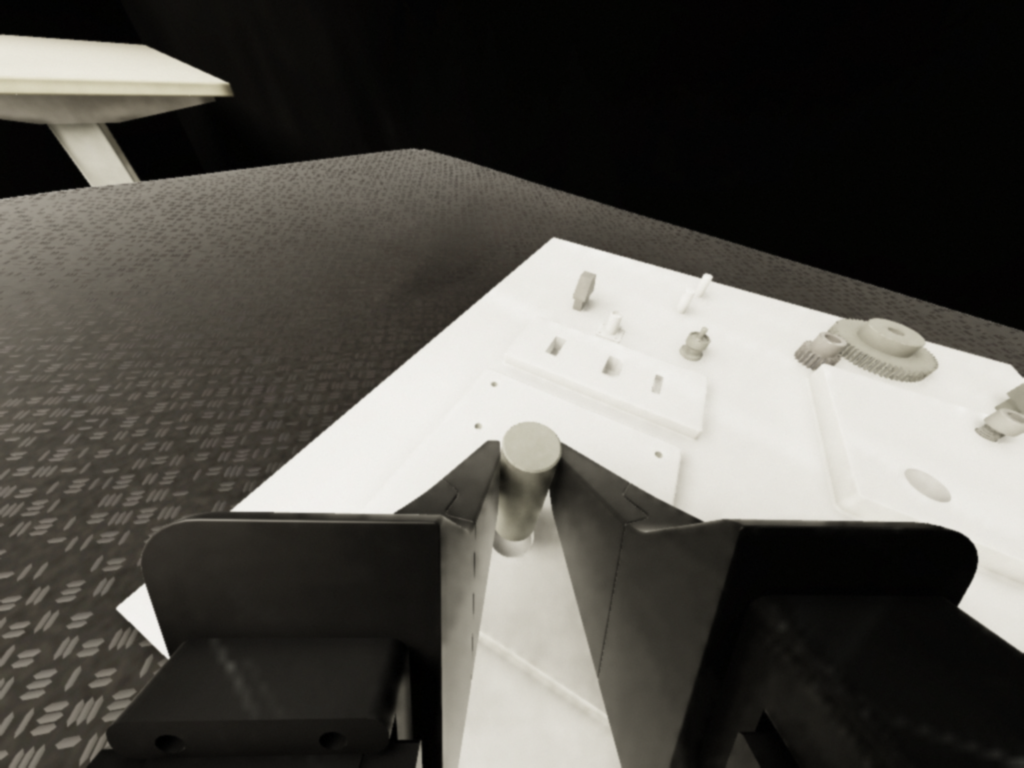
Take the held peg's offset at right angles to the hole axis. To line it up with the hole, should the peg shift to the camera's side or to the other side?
the camera's side

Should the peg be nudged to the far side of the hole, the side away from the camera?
No
